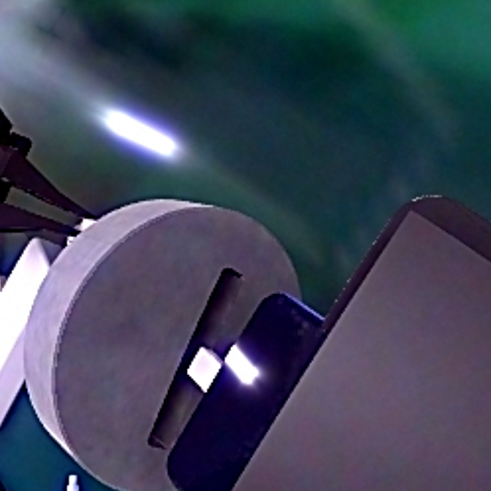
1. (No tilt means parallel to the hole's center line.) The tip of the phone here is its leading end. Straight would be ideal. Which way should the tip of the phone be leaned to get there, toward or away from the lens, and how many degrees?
Toward the lens, 3°
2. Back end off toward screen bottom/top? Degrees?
Toward screen bottom, 11°
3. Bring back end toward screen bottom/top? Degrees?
Toward screen top, 11°
